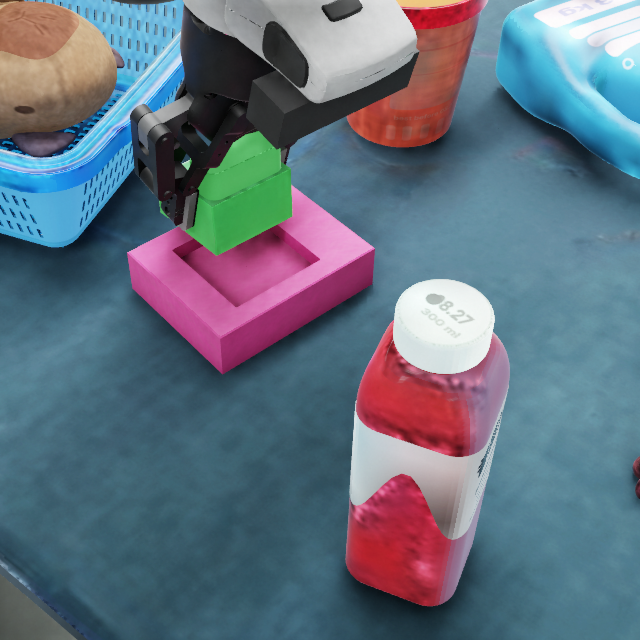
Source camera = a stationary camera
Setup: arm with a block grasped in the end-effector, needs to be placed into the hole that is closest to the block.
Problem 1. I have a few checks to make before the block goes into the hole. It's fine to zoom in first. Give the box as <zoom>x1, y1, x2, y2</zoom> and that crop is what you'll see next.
<zoom>50, 70, 370, 390</zoom>
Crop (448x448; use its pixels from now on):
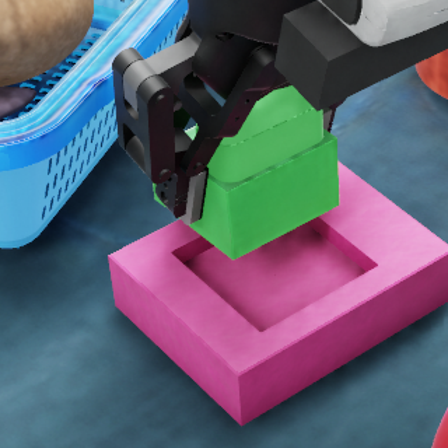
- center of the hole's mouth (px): (274, 258)
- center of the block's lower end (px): (246, 201)
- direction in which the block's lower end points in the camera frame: [0.01, 0.74, 0.67]
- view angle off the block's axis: 53.8°
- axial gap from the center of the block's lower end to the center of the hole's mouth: 0.007 m
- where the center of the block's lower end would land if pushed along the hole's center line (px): (247, 213)
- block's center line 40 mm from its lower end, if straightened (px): (242, 132)
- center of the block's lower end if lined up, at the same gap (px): (273, 246)
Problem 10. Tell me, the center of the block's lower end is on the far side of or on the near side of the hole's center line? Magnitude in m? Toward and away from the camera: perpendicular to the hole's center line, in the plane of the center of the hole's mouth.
far side, 0.032 m
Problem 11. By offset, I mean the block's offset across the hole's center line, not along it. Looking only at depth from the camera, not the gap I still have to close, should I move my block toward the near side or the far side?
Toward the near side.
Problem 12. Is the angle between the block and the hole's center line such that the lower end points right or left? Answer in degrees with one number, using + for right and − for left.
1.3
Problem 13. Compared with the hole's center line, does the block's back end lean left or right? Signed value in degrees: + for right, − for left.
-1.3
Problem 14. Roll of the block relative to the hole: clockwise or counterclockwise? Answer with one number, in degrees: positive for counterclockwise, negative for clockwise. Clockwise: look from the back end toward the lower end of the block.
0.1
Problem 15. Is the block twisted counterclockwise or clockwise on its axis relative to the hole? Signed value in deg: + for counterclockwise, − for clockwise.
0.1
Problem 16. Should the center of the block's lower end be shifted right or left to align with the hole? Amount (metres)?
right, 0.011 m
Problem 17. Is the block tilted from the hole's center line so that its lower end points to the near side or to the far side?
near side
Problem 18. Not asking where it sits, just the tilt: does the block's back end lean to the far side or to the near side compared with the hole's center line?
far side
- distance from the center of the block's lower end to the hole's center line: 0.034 m
